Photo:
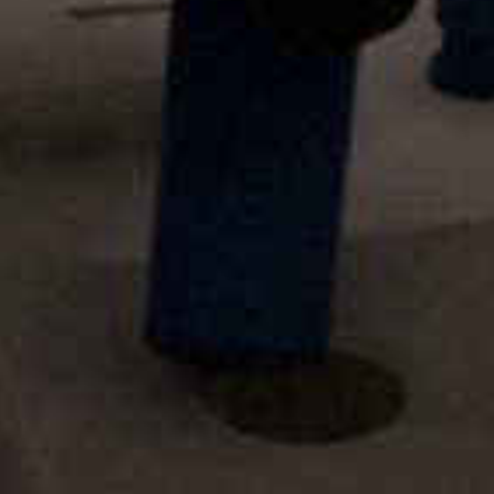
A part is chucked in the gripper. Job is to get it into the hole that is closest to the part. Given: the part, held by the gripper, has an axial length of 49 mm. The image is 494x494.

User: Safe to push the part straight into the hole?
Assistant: No. Swing the part's rear end 6.1° left and 15.2° toward the camera, pivoting on its bottom. Move the part 0.0063 m right and 0.0030 m toward the camera. Then push it straight in.

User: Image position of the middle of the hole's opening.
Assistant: (308, 394)

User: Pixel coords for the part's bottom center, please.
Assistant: (235, 353)

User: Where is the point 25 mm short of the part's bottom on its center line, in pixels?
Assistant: (263, 63)

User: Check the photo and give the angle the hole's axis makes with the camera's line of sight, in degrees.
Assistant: 61.8°

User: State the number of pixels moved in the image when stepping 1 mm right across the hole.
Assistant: 11.7

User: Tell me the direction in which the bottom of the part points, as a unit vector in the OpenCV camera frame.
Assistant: [-0.11, 0.97, 0.20]

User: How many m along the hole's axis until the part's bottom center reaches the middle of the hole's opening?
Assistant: 0.0024 m

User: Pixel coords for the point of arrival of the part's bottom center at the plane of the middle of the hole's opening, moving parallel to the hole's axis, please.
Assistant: (235, 378)

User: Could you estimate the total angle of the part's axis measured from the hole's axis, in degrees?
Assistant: 16.3°
